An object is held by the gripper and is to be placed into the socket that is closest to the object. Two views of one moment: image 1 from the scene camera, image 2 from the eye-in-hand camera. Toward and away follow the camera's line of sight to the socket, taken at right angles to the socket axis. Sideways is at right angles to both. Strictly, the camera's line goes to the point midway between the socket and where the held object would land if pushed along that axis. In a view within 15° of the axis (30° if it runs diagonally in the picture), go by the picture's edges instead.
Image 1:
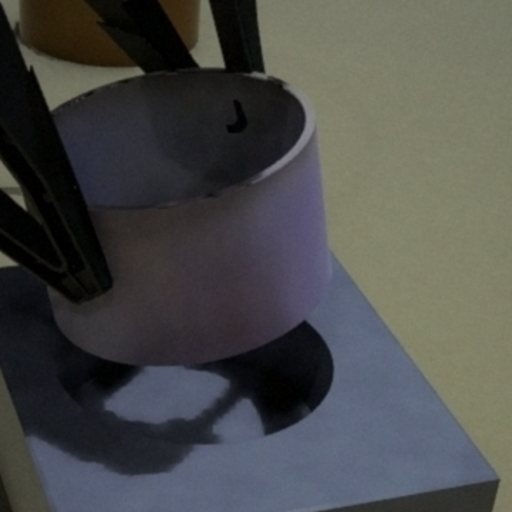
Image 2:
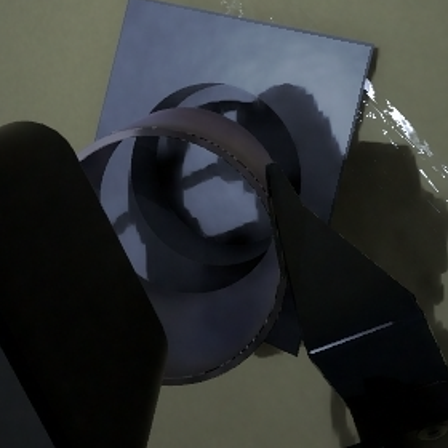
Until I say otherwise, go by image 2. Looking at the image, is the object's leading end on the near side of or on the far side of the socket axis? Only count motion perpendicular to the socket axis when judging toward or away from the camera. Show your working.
Image 2: leading end at (186, 203), socket at (210, 172)
Image 1: leading end at (191, 284), socket at (194, 357)
Let g be the gap along the axis, d the offset away from image 2's camera, and s the offset downward in image 2
s ≈ 6.6 mm
In image 2 it looks 14.8 mm out along the axis: 0.36 g + 0.93 d - 0.04 s = 14.8
In image 1 it looks 21.2 mm out along the axis: 0.82 g + 0.52 d + 0.24 s = 21.2
Solving: g = 18.1 mm, d = 9.2 mm
=> Far side

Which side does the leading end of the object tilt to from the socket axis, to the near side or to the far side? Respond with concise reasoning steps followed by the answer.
Leading end at (186, 203)
30 mm back along its center line: (169, 233)
If it were straight, that would be at (155, 223)
The difference has a component of 7.2 px to the near side
At about 2.53 px/mm, that's 7.2 / 2.53 = 2.8 mm
Its rear end leans asin(2.8 / 30) = 5° that way, so its leading end points to the far side
=> Far side

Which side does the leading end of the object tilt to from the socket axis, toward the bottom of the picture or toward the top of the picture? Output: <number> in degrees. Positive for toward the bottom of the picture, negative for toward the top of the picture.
-10

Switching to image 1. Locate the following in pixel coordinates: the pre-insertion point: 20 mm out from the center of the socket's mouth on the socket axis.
(198, 299)

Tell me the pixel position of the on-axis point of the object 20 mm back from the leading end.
(180, 224)

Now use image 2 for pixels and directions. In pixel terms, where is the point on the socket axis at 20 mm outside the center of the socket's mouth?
(194, 180)

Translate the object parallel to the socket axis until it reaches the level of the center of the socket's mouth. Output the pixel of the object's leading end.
(201, 194)

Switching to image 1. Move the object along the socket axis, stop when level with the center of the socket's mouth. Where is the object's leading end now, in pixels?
(188, 336)

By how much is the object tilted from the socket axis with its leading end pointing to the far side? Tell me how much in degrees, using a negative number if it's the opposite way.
1

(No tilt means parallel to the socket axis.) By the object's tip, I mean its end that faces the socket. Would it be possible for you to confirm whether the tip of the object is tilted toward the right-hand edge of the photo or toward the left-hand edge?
It is tilted toward the right-hand edge.

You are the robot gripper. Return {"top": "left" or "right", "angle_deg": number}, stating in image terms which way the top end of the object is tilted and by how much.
{"top": "left", "angle_deg": 12}
